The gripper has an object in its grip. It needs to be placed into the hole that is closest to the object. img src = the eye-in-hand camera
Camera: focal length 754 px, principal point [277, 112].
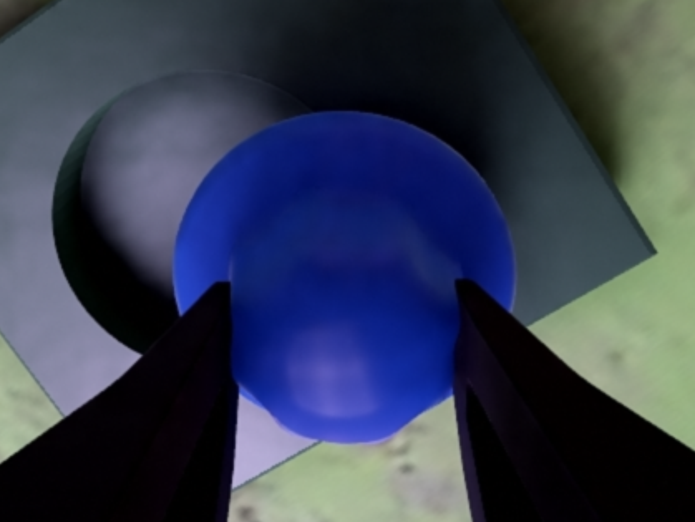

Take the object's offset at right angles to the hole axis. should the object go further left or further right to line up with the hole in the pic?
further left
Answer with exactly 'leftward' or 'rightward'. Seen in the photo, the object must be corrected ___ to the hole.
leftward
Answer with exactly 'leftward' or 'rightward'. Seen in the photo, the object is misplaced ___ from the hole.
rightward
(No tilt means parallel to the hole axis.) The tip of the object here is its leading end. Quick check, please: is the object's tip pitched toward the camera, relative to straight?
Yes
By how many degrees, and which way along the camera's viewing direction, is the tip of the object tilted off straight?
5° toward the camera
